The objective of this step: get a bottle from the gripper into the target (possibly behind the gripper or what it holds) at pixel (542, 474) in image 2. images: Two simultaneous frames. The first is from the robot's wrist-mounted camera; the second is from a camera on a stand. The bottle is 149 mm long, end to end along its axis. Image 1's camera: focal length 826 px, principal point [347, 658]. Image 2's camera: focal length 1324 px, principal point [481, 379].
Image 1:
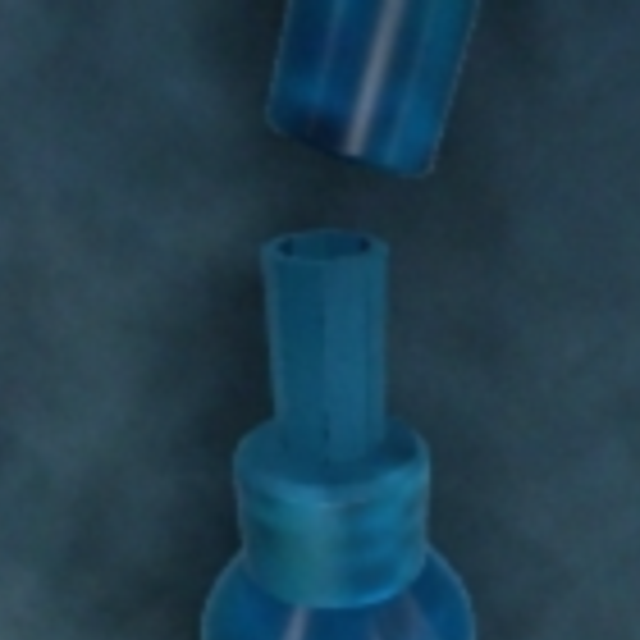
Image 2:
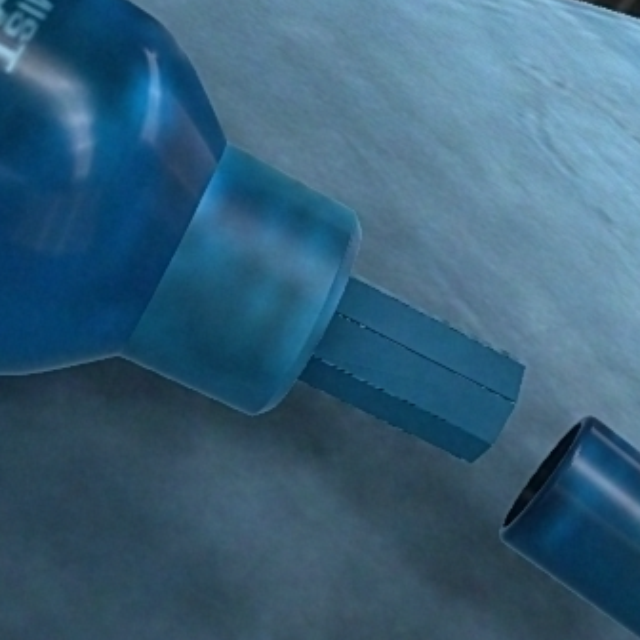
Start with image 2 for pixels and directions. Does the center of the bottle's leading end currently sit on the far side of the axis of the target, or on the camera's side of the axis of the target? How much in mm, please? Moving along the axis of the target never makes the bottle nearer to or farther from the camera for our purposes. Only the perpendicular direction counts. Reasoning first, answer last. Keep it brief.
Image 2: leading end at [493, 409], target at [542, 474]
Image 1: leading end at [323, 246], target at [348, 148]
Let g be the gap along the axis, d the offset away from image 2's camera, and s the offset downward in image 2
s ≈ -2.7 mm
In image 2 it looks 8.9 mm out along the axis: 0.99 g + 0.11 d = 8.9
In image 1 it looks 0.0 mm across the axis (right is positive): -0.88 d + 0.48 s = 0.0
Solving: g = 9.2 mm, d = -1.5 mm
So: Camera's side, 1.5 mm
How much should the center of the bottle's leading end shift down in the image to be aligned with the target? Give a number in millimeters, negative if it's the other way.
2.7
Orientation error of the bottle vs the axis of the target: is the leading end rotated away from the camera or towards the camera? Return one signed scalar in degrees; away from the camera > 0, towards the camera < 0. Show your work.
If it were straight, the bottle would be seen about 87° from end-on
It's seen about 73° from end-on
Its tail end leans 87 - 73 = 14° towards the camera, so its leading end points away from the camera
So: 14
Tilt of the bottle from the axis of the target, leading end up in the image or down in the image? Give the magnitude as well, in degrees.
Up, 10 deg
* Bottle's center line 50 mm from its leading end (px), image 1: [337, 609]
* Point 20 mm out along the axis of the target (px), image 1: [301, 334]
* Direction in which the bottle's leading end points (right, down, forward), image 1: [-0.02, -0.75, -0.66]
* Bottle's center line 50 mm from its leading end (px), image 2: [83, 203]
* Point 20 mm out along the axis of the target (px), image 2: [403, 371]
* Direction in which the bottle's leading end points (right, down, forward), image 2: [0.86, 0.43, 0.28]
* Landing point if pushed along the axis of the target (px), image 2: [557, 456]
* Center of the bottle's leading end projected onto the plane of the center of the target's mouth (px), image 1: [346, 153]
